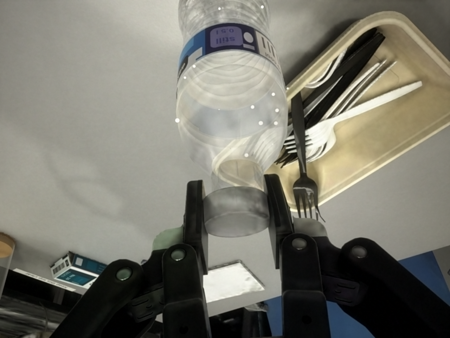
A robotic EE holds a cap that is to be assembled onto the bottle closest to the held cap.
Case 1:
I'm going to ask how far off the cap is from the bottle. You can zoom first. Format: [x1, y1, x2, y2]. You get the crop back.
[170, 140, 270, 240]
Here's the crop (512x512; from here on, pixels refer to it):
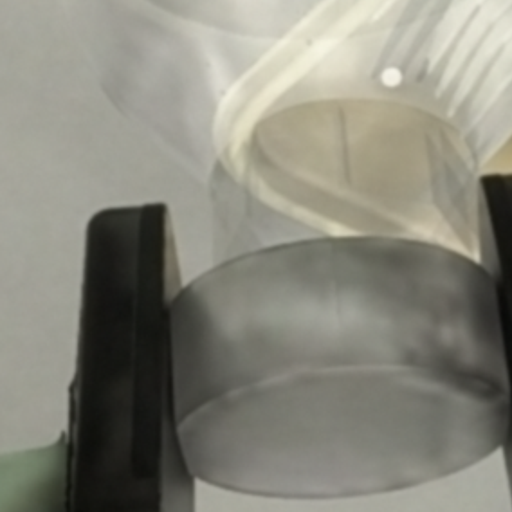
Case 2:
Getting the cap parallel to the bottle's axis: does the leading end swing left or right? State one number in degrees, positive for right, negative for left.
+1
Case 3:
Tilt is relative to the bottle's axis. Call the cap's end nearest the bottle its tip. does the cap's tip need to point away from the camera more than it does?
yes
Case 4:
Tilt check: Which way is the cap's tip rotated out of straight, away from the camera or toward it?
The tip is rotated 10° toward the camera.
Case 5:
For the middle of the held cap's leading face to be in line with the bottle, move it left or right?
Right
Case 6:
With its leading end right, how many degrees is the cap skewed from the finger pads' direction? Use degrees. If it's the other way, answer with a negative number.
0
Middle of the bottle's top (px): (350, 266)
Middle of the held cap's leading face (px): (331, 311)
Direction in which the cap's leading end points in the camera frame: [-0.07, -0.86, 0.51]
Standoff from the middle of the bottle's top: 5 mm
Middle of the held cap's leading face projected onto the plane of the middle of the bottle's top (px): (328, 266)
